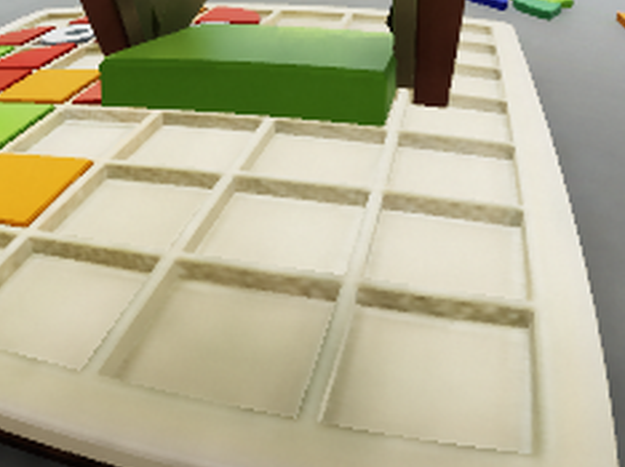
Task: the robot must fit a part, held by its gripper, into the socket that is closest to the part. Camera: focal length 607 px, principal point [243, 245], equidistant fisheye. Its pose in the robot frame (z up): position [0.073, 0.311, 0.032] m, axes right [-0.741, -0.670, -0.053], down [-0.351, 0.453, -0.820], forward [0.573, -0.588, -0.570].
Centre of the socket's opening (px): [226, 327]
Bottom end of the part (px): [271, 83]
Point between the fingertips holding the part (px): [293, 23]
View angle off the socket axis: 48°
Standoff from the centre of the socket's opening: 34.6 mm
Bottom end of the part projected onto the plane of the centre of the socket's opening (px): [278, 328]

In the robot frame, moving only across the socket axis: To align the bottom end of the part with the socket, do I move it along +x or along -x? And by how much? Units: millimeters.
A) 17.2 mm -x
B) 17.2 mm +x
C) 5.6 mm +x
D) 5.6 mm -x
C

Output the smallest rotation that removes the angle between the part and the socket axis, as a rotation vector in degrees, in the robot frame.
[-7, -3, 0]

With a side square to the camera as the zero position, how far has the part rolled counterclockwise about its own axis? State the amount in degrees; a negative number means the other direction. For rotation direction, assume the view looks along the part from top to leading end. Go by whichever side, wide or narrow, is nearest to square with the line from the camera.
-15

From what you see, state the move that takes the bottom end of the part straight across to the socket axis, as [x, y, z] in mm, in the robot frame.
[5.6, 4.3, 0.0]

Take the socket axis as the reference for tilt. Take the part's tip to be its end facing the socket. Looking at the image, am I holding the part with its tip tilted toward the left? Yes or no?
Yes

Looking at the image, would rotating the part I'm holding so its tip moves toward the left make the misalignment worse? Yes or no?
Yes

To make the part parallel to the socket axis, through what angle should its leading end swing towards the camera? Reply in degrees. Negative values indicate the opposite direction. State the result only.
-7

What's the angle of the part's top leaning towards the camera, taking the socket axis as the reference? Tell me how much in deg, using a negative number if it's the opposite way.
-7

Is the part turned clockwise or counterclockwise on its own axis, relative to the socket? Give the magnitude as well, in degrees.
1° counterclockwise

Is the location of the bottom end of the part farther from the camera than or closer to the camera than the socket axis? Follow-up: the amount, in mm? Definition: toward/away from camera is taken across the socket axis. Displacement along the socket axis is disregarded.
0.8 mm closer
